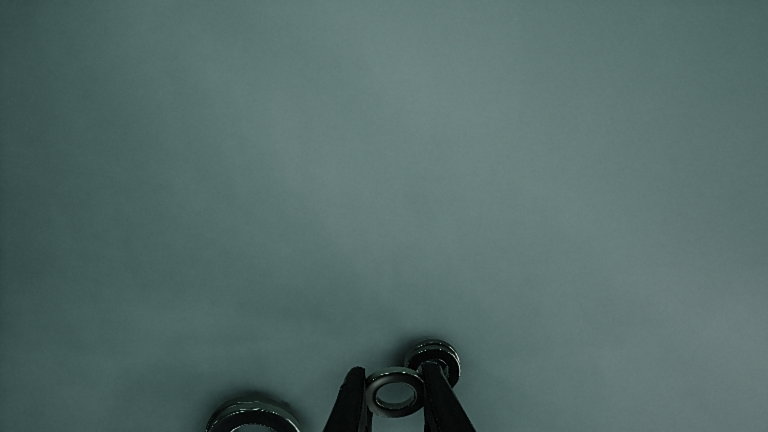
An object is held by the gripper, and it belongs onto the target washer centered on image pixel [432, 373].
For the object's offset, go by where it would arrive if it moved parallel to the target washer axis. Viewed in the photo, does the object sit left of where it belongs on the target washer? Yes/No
Yes

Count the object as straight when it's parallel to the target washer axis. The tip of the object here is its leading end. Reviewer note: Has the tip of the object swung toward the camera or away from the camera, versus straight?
The tip has swung 11° toward the camera.

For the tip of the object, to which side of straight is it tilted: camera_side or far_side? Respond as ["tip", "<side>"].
["tip", "camera_side"]

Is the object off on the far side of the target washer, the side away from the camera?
No
